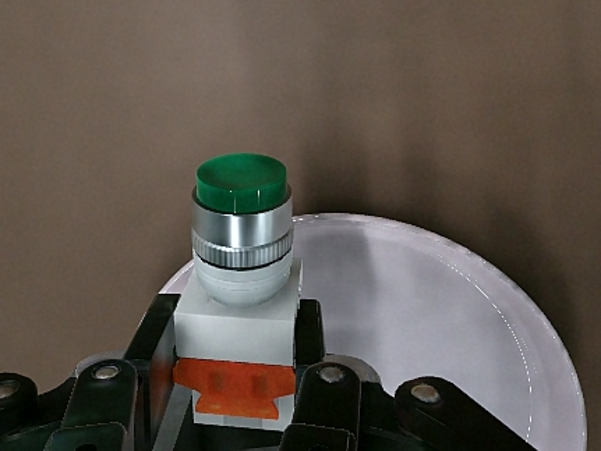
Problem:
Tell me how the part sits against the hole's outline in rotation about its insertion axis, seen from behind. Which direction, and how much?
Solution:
Clockwise, 3 degrees
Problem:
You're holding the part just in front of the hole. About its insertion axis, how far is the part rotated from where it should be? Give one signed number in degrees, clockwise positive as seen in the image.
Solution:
+3°
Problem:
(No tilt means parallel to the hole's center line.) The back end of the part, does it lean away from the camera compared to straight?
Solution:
No
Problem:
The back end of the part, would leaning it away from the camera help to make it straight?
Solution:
Yes
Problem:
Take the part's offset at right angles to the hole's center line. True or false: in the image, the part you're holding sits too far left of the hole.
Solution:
False
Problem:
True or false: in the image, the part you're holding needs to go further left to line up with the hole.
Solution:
True
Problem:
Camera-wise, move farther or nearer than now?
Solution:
Farther
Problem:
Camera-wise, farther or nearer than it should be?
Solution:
Nearer
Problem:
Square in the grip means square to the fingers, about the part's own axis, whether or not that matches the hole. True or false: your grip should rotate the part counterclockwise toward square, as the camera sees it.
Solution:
True
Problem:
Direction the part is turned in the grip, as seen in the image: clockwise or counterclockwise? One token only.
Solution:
clockwise
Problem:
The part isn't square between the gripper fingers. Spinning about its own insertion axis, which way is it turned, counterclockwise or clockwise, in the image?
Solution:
clockwise
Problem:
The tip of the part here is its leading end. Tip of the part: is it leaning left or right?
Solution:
Left.
